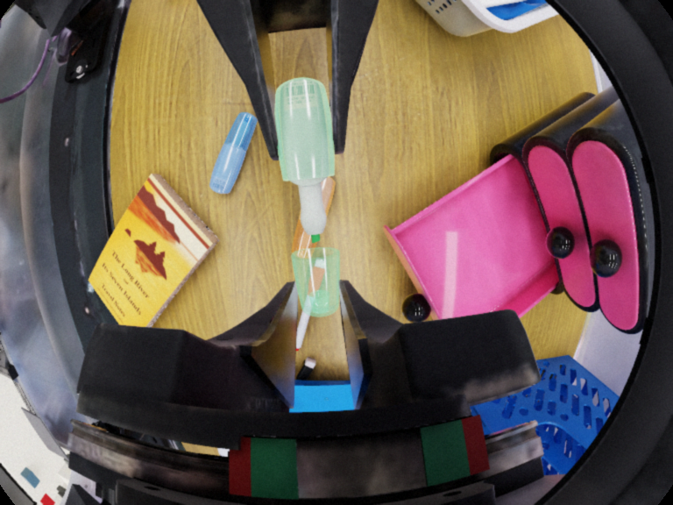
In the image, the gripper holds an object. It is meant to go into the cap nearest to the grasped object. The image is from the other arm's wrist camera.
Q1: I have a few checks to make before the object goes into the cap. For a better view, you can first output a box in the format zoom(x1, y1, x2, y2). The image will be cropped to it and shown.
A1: zoom(220, 160, 340, 280)
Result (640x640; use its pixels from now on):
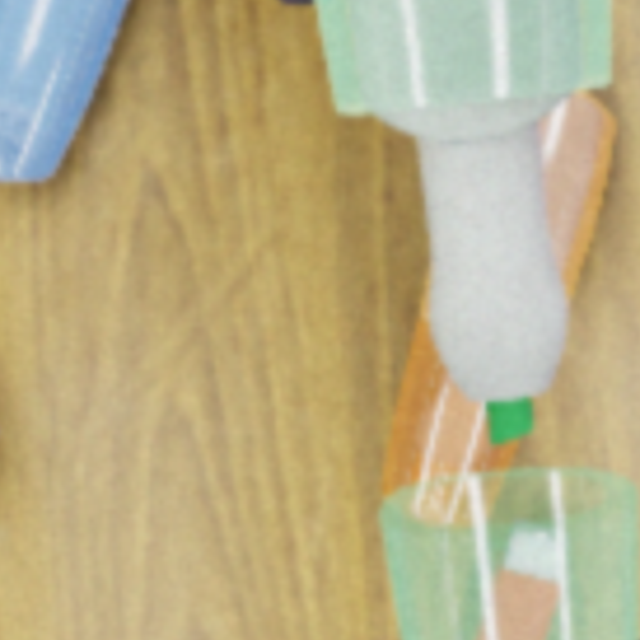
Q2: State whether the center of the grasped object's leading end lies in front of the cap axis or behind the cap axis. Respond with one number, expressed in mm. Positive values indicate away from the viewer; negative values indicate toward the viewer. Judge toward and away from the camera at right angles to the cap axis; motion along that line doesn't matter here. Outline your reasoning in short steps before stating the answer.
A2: Leading end at [512, 444], cap at [508, 499]
Gap along the axis ≈ 4.8 mm
Pushed straight in, it lands at [516, 490]
Its miss has a component of 8.5 px away from the viewer
Scale that way ≈ 4.24 px/mm
Offset = 8.5 / 4.24 = 2.0 mm
Answer: 2.0
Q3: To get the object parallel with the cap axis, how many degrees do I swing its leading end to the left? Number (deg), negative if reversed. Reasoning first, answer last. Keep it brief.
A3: Leading end at [512, 444]
30 mm back along its center line: [478, 133]
If it were straight, that would be at [488, 135]
The difference has a component of 10.2 px to the left
At about 11.1 px/mm, that's 10.2 / 11.1 = 0.9 mm
Its rear end leans asin(0.9 / 30) = 2° that way, so its leading end points to the right
Answer: 2
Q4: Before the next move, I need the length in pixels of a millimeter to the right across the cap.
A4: 10.4
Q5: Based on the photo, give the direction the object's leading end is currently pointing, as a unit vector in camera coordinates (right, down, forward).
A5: [0.08, 0.93, 0.35]
